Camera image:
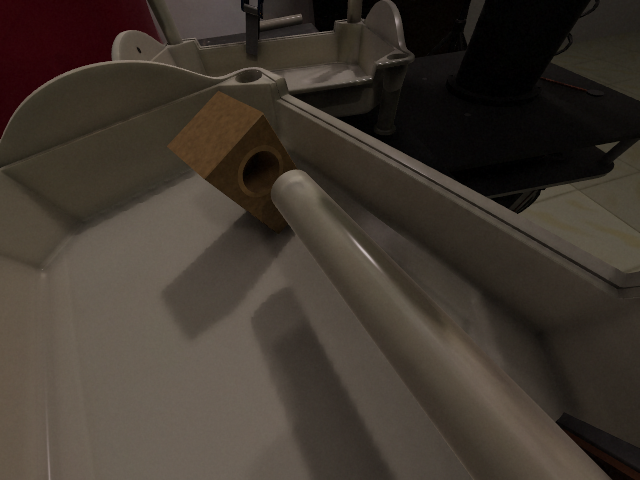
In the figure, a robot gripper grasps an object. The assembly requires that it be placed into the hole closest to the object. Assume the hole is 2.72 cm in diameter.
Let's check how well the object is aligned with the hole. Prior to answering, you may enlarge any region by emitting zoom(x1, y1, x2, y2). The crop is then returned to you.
zoom(210, 110, 490, 390)
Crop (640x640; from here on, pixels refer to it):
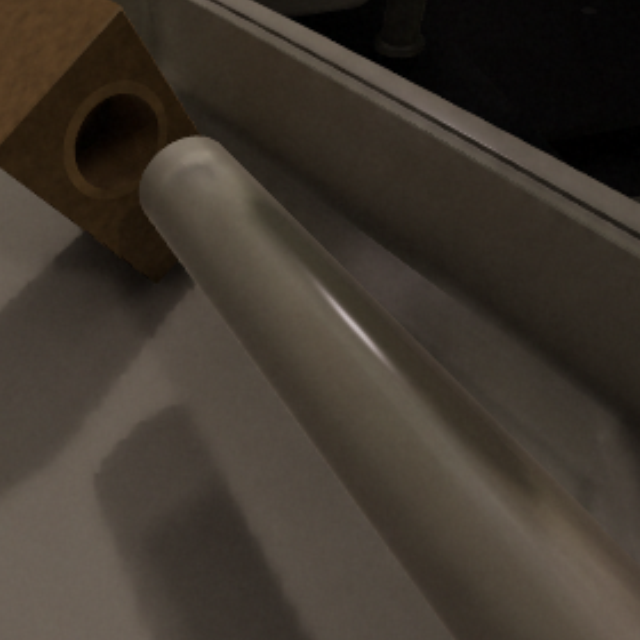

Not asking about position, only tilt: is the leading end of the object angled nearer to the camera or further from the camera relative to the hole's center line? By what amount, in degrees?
9 degrees further

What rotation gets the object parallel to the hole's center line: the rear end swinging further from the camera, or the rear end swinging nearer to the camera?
further

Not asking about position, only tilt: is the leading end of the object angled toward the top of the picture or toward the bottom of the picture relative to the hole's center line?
up

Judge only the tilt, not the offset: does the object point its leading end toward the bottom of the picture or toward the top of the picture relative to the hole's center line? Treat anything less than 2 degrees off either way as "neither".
up

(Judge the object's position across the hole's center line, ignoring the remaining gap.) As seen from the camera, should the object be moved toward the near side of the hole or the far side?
near

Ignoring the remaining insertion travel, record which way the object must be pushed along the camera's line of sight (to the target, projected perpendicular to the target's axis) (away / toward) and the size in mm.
Toward, 3.6 mm
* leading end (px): (186,182)
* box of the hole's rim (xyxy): [74, 93, 158, 189]
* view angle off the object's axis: 43 degrees
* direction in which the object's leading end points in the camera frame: [-0.53, -0.66, 0.53]
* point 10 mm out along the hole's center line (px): (142,159)
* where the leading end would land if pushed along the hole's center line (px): (130,145)
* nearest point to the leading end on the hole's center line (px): (175,182)
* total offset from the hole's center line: 3.8 mm
